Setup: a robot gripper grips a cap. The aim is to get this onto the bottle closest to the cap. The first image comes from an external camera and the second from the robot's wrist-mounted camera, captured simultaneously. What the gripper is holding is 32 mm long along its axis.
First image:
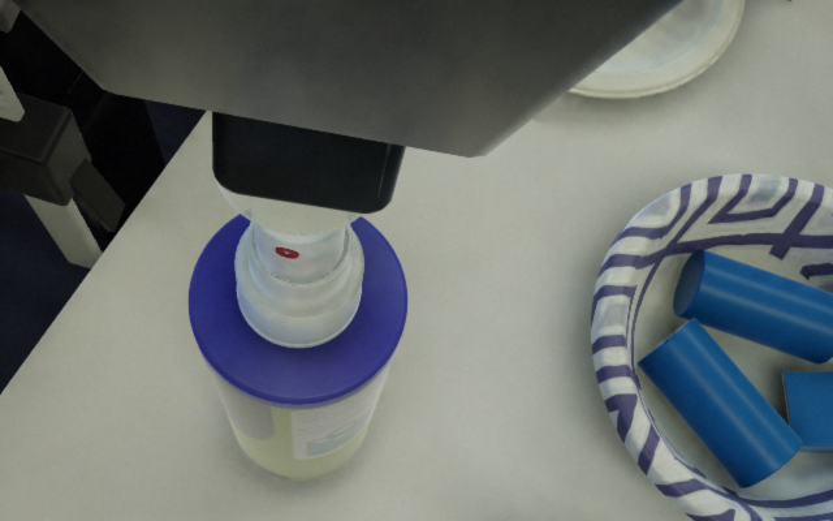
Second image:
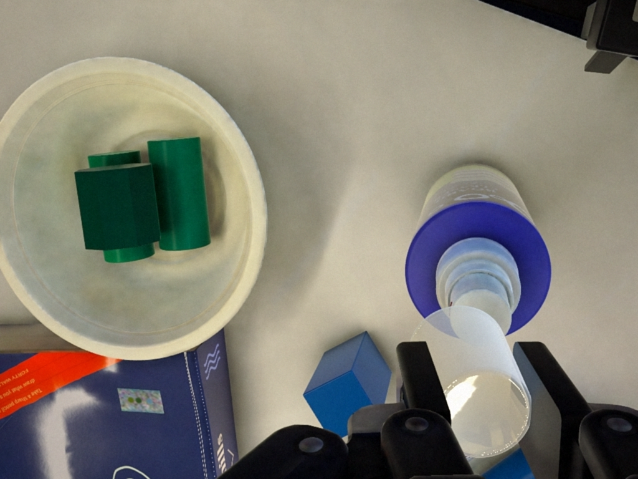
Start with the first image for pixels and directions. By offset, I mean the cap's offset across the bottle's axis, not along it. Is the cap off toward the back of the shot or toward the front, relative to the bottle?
Toward the front
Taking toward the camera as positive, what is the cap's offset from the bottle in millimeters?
6.3 mm
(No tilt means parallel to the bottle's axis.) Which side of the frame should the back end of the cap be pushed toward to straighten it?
Left
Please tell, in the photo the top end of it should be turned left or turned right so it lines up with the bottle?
left
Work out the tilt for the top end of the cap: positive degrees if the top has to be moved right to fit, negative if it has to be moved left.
-6°
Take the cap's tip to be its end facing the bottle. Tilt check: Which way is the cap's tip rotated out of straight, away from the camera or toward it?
The tip is rotated 10° toward the camera.
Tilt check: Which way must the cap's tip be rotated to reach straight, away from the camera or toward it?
The tip must be rotated 10° away from the camera.
